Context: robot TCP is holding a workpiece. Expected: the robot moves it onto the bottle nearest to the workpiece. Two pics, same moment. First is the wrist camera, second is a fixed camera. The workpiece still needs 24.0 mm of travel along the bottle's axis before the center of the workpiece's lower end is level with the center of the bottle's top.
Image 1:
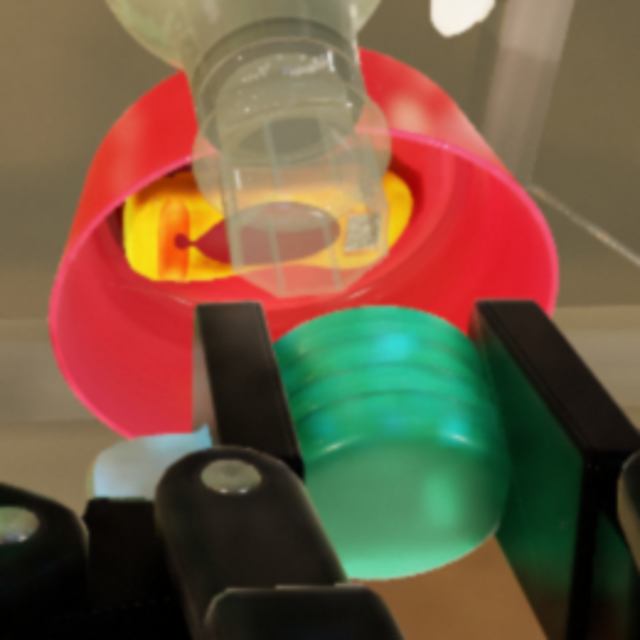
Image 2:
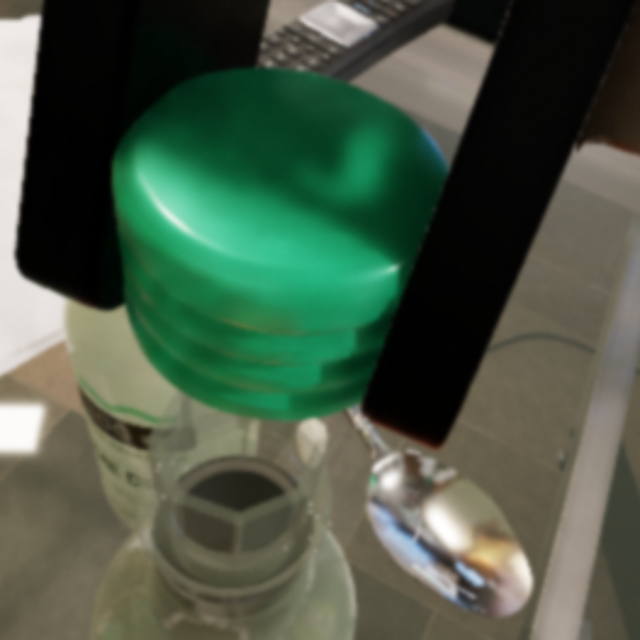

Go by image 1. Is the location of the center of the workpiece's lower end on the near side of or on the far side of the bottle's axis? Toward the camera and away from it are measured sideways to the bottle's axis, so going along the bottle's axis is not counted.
Near side

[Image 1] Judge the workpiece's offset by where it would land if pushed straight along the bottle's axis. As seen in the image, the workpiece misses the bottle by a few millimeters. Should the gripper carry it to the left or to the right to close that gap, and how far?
To the left, 2 mm

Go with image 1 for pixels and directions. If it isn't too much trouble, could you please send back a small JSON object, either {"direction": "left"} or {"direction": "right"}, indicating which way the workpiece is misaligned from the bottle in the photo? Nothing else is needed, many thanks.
{"direction": "right"}
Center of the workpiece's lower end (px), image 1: [361, 383]
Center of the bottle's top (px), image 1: [309, 241]
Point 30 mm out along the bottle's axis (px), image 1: [352, 440]
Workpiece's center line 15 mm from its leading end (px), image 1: [387, 497]
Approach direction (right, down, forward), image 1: [-0.03, -0.65, 0.76]
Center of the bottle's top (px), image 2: [241, 439]
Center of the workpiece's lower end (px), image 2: [278, 304]
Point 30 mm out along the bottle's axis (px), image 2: [253, 266]
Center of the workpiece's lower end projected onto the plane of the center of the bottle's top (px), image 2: [263, 432]
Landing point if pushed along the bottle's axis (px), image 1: [326, 228]

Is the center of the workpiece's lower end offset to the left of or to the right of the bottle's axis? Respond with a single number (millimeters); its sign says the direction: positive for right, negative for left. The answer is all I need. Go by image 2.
2

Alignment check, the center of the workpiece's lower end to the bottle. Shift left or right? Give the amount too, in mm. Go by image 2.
Left, 2 mm
